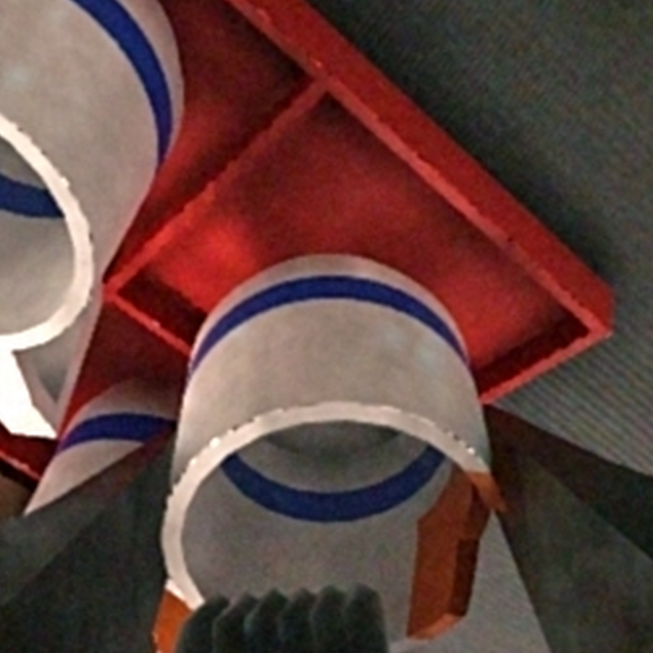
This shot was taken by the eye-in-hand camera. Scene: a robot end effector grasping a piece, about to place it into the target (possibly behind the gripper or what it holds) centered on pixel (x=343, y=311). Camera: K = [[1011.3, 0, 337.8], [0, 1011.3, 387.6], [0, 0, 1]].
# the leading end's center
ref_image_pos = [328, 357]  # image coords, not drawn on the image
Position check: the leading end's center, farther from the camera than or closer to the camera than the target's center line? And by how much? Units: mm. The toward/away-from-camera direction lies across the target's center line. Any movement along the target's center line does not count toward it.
0.6 mm farther
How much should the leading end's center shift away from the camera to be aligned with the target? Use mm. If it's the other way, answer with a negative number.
-0.6
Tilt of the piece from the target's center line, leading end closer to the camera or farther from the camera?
farther
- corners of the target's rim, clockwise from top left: [113, 293], [327, 89], [594, 331], [355, 468]
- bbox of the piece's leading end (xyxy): [210, 251, 445, 452]
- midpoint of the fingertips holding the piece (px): [330, 430]
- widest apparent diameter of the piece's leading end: 235 px
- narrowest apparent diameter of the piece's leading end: 200 px
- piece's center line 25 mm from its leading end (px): [331, 427]
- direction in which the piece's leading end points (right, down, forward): [-0.03, -0.55, 0.84]
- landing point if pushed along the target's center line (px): [340, 312]
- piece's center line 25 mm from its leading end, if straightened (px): [303, 447]
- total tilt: 18°
